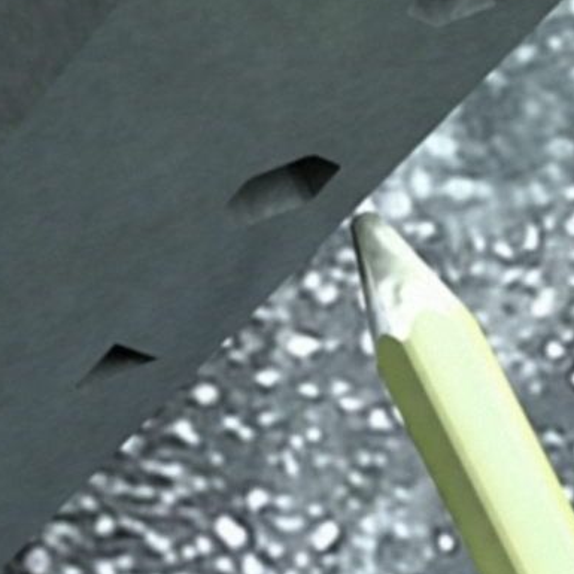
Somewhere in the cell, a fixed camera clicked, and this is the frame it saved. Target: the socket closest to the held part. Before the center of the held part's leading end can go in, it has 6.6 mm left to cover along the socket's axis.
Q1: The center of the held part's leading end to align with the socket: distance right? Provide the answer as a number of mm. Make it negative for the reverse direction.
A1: -4.8
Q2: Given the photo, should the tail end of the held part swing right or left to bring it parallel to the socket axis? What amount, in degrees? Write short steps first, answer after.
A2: Leading end at (361, 216)
30 mm back along its center line: (534, 560)
If it were straight, that would be at (528, 562)
The difference has a component of 6.3 px right
At about 13.84 px/mm, that's 6.3 / 13.84 = 0.5 mm
Its tail end leans asin(0.5 / 30) = 1° that way, so its leading end points left
=> 1 degree left
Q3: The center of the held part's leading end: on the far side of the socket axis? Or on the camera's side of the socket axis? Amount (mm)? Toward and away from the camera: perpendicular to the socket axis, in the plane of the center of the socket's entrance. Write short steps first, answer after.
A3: Leading end at (361, 216), socket at (279, 190)
Gap along the axis ≈ 6.6 mm
Pushed straight in, it lands at (326, 143)
Its miss has a component of 22.3 px towards the camera
Scale that way ≈ 4.78 px/mm
Offset = 22.3 / 4.78 = 4.7 mm
=> 4.7 mm to the camera's side
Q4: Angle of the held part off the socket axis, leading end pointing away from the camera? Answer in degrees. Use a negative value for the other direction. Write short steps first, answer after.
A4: Leading end at (361, 216)
30 mm back along its center line: (534, 560)
If it were straight, that would be at (528, 562)
The difference has a component of 1.3 px away from the camera
At about 3.37 px/mm, that's 1.3 / 3.37 = 0.4 mm
Its tail end leans asin(0.4 / 30) = 1° that way, so its leading end points towards the camera
=> -1
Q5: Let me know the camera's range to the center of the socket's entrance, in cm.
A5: 26.5 cm
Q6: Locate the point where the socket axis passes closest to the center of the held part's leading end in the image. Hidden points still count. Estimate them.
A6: (313, 262)
